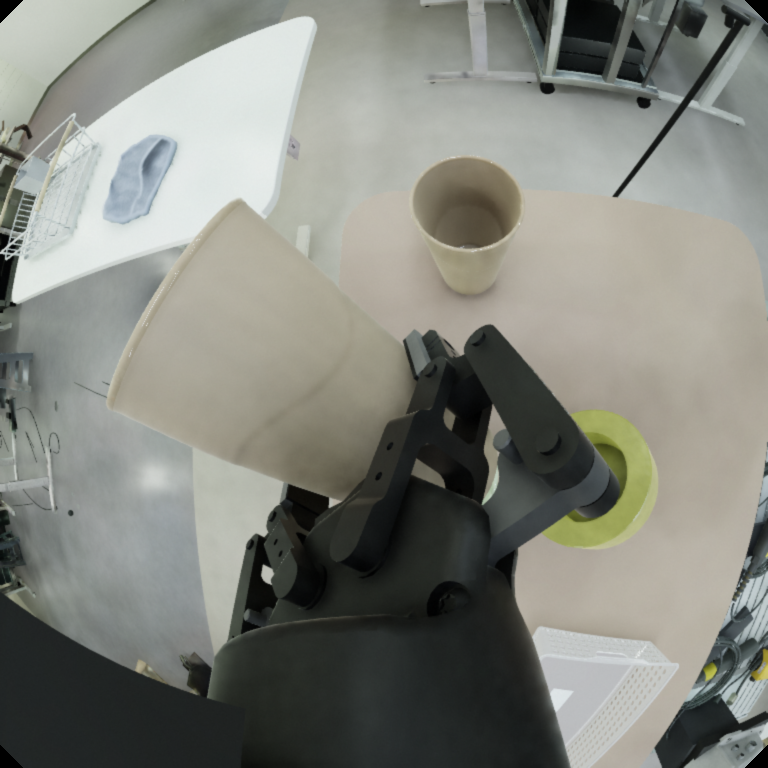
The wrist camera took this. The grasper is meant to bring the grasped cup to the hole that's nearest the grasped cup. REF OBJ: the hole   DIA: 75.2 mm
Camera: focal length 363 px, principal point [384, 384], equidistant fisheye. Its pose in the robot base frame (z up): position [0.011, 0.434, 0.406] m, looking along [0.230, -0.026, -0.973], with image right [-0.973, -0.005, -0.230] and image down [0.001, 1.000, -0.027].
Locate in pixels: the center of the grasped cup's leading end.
[448, 470]

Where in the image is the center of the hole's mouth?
[583, 476]

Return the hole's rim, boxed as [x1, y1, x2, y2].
[542, 432, 627, 521]

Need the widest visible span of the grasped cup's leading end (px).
117

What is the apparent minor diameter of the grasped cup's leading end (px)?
85

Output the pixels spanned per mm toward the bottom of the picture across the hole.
1.2

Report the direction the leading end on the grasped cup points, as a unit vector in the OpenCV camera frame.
[0.70, 0.49, 0.51]

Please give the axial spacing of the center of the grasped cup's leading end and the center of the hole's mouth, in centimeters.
13.76

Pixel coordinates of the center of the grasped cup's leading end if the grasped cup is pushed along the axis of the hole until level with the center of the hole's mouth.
[545, 506]

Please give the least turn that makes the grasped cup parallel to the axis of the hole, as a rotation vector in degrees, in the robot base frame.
[-5, -1, 3]

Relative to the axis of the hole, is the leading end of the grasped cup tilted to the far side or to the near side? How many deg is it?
2.9° to the near side

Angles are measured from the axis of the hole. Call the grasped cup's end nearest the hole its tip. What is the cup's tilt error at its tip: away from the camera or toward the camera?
The tip is off by 2.9° toward the camera.

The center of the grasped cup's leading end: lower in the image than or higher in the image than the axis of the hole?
lower

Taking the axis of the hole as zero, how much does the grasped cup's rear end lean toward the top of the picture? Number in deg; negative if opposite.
5.1

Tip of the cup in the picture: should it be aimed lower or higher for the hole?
higher

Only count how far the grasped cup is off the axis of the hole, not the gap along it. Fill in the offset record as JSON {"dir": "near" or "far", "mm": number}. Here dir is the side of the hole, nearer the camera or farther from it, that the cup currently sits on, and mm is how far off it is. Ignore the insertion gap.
{"dir": "far", "mm": 19.4}

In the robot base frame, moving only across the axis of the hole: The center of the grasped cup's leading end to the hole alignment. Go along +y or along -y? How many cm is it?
2.77 cm -y
